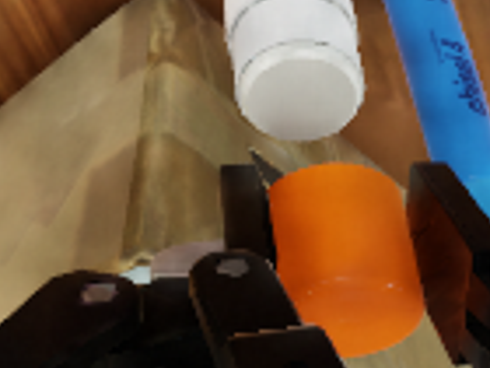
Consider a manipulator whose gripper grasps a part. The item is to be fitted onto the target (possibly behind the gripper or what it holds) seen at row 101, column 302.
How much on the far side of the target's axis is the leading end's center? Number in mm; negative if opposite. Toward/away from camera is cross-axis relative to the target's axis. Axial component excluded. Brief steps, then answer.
Leading end at (329, 208), target at (302, 101)
Gap along the axis ≈ 14.5 mm
Pushed straight on, it lands at (321, 155)
Its miss has a component of 56.3 px further from the camera
Scale that way ≈ 3.84 px/mm
Offset = 56.3 / 3.84 = 14.7 mm
Answer: +14.7
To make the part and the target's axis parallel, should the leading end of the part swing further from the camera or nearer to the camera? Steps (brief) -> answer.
If it were straight, the part would be seen about 47° from end-on
It's seen about 54° from end-on
Its rear end leans 54 - 47 = 7° further from the camera, so its leading end points nearer to the camera
Answer: further
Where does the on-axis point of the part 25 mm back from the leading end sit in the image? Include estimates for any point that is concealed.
(344, 324)
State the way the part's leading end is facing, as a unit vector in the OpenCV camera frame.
[-0.01, -0.75, 0.66]
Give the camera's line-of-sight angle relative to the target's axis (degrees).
40 degrees
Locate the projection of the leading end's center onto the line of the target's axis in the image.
(309, 154)
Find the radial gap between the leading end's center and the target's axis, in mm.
14.8 mm
